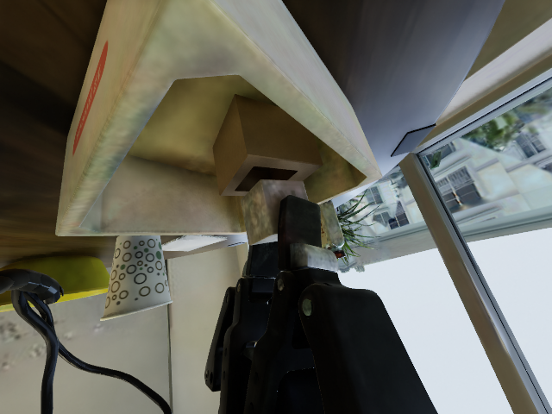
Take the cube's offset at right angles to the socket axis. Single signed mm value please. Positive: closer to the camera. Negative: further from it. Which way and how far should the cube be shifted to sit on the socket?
-4
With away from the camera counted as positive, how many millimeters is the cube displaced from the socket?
-4 mm
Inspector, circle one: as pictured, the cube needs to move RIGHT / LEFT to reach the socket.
Left
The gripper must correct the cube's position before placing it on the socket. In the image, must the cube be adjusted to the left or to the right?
To the left
